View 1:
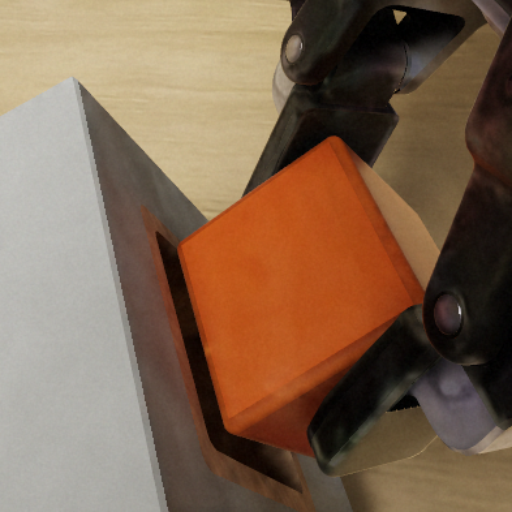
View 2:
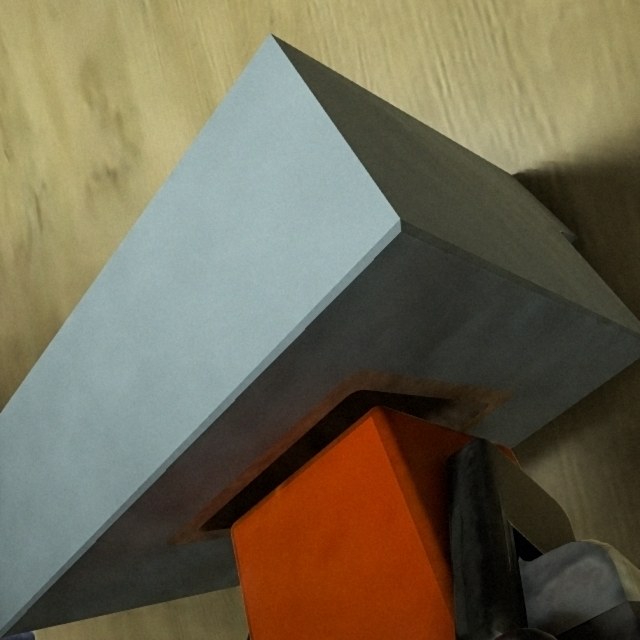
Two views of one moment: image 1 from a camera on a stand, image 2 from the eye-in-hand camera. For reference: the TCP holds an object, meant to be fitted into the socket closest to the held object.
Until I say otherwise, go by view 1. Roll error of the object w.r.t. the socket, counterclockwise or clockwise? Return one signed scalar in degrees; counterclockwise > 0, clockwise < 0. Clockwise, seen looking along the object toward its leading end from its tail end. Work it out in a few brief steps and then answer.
Across its leading end, its midline runs from [228, 276] to [285, 455]
Matched to the socket, that would run from [227, 275] to [286, 455]
So it's rolled about 1° clockwise
Final answer: -1

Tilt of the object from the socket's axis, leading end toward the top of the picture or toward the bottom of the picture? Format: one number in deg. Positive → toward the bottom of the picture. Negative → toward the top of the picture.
5

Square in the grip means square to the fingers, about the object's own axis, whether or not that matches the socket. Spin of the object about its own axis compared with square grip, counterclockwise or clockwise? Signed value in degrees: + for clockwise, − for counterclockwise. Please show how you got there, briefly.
Across its leading end, its midline runs from [228, 276] to [285, 455]
Square in the fingers, that would run from [229, 276] to [285, 455]
So it's rolled about 1° counterclockwise
Final answer: -1

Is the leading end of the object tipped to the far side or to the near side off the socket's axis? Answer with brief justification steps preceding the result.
If it were straight, the object would be seen about 76° from end-on
It's seen about 67° from end-on
Its tail end leans 76 - 67 = 9° to the near side, so its leading end points to the far side
Final answer: Far side

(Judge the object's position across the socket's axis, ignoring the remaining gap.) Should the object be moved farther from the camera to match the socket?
No
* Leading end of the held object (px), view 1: [254, 357]
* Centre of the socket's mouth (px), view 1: [230, 363]
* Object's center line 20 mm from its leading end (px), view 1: [337, 305]
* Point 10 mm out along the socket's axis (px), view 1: [276, 340]
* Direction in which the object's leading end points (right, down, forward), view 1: [-0.79, 0.57, 0.23]
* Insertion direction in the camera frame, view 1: [-0.88, 0.47, 0.08]
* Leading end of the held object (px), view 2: [373, 482]
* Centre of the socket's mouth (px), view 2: [351, 464]
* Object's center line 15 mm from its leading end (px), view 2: [402, 560]
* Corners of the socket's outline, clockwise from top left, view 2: [193, 532], [355, 388], [492, 403], [349, 513]
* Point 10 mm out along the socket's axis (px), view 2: [375, 514]
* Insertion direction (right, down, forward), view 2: [-0.40, -0.76, 0.52]
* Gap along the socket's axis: 4.0 mm
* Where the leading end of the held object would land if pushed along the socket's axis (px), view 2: [364, 462]
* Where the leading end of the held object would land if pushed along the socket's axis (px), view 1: [236, 366]

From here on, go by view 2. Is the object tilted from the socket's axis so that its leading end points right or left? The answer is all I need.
Right

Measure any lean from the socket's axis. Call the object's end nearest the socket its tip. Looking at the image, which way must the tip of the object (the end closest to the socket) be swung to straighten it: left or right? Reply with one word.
left
